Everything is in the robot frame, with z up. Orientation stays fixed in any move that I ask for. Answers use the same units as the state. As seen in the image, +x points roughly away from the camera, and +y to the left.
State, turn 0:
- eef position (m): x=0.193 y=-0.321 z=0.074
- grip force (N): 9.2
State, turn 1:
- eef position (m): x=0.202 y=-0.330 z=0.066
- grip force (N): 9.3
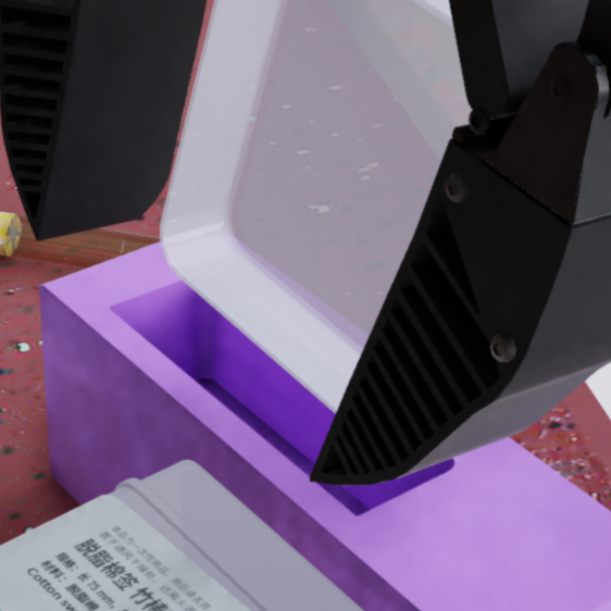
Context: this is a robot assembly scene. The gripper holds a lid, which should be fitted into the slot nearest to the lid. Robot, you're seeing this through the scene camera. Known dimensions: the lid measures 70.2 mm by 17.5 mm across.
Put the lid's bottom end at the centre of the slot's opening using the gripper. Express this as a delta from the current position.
x=0.008 y=0.006 z=-0.012

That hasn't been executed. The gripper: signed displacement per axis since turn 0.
x=0.009 y=-0.009 z=-0.008
